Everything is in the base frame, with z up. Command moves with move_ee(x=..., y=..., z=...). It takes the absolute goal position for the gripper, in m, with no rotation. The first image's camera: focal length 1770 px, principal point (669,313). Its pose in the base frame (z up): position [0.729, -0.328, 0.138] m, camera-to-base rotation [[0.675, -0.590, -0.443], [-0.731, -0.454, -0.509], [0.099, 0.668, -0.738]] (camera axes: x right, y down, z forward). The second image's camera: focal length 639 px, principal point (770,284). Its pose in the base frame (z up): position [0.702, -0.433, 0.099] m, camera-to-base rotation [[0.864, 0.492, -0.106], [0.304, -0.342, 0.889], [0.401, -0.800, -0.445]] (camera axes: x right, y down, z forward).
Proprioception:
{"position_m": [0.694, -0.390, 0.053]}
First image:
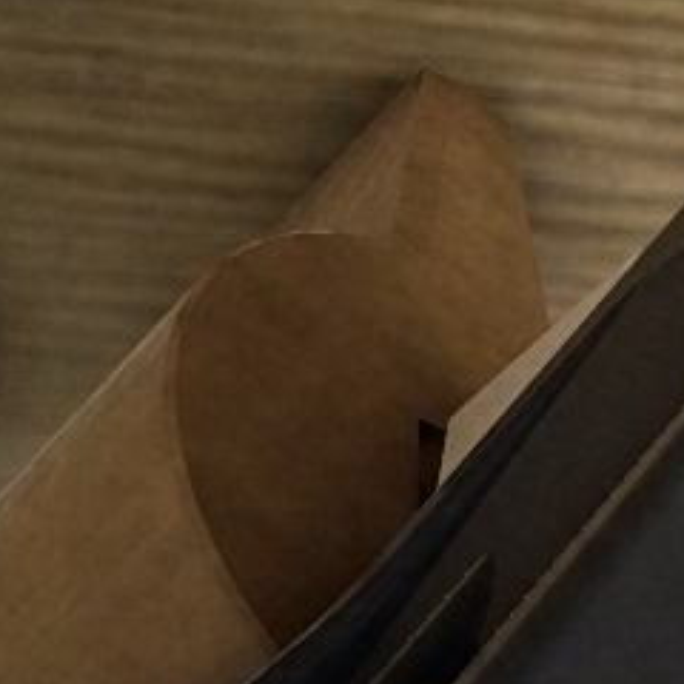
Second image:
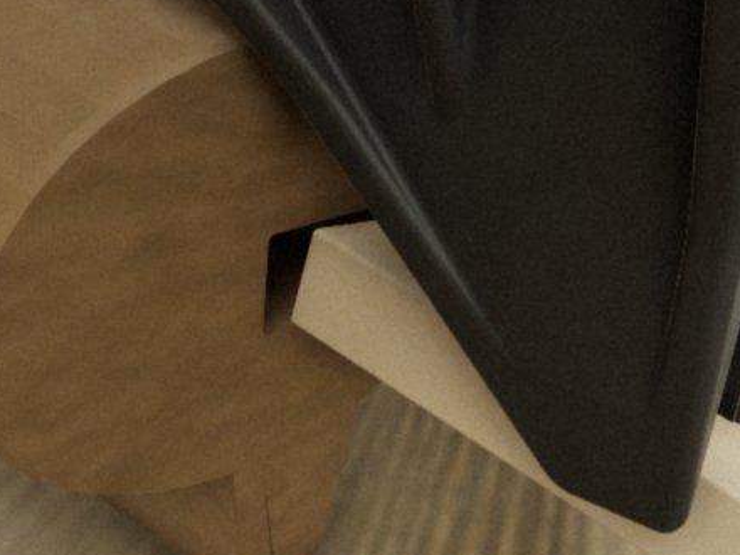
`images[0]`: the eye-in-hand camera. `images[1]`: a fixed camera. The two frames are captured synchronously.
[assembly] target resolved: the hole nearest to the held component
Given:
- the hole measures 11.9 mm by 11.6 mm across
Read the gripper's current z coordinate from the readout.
0.053
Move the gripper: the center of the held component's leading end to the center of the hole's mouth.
move_ee(x=0.692, y=-0.391, z=0.052)
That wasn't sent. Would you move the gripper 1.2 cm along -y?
move_ee(x=0.694, y=-0.402, z=0.053)
